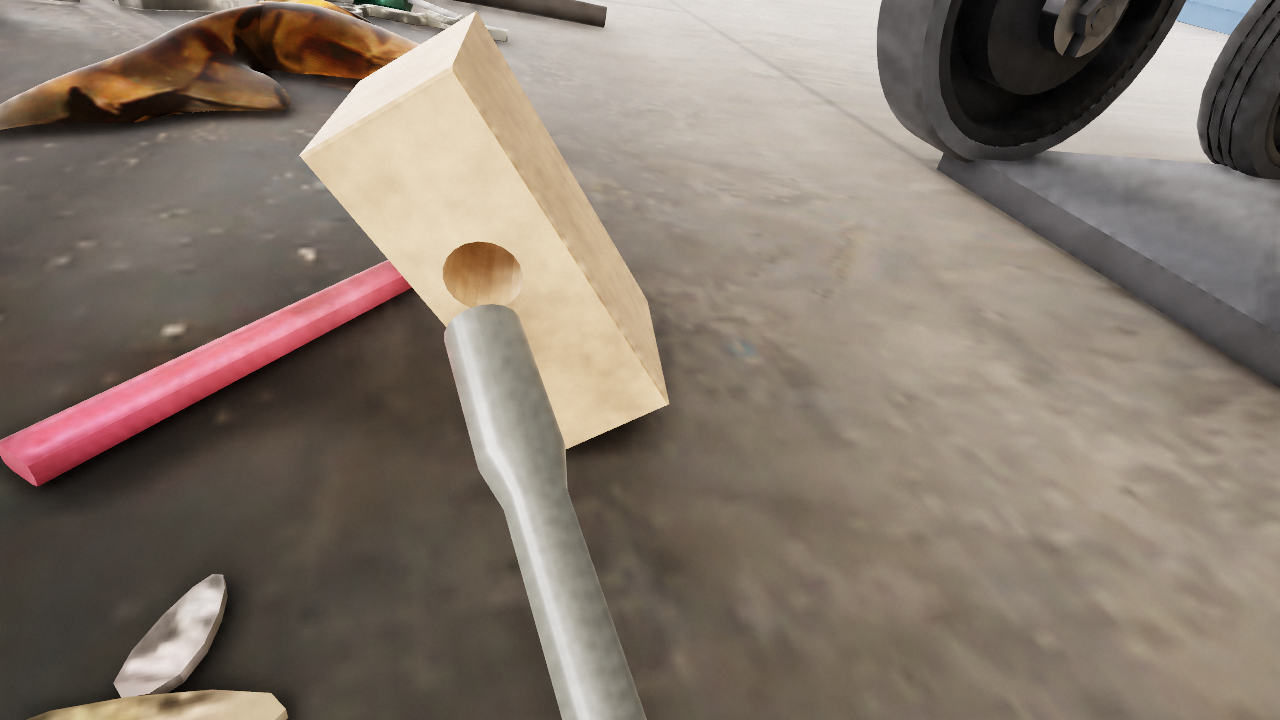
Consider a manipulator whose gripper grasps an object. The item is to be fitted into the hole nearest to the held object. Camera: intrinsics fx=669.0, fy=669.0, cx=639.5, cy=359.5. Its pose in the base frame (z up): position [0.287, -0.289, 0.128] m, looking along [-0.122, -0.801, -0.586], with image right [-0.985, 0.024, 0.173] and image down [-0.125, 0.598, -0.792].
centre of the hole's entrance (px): [483, 276]
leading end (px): [483, 331]
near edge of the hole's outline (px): [488, 242]
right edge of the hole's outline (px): [522, 283]
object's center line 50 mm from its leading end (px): [562, 584]
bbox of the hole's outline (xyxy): [442, 241, 522, 309]
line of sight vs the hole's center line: 31°
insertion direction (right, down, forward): [-0.11, -0.61, 0.79]
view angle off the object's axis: 49°
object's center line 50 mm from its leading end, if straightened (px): [452, 557]
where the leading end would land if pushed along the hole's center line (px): [491, 269]
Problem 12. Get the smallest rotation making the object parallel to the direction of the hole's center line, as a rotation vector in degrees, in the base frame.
[12, 1, -18]
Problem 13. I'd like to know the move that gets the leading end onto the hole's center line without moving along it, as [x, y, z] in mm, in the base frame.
[1.7, 0.1, -2.1]
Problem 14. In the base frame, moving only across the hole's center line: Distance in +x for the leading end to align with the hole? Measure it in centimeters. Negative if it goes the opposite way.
0.17
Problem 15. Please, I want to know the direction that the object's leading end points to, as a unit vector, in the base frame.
[0.38, -0.90, 0.21]
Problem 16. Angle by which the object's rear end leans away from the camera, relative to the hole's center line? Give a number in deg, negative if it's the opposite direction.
11
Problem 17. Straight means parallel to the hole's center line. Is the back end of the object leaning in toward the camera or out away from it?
away
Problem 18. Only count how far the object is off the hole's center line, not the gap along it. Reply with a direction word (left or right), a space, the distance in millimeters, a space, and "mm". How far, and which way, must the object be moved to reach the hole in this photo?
left 1.6 mm
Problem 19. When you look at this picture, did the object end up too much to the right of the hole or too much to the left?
right
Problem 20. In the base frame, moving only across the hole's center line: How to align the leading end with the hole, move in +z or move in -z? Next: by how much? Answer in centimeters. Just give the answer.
-z, 0.21 cm
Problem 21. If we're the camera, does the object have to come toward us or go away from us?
away from us
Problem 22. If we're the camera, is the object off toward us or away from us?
toward us
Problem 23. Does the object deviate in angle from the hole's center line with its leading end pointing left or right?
left
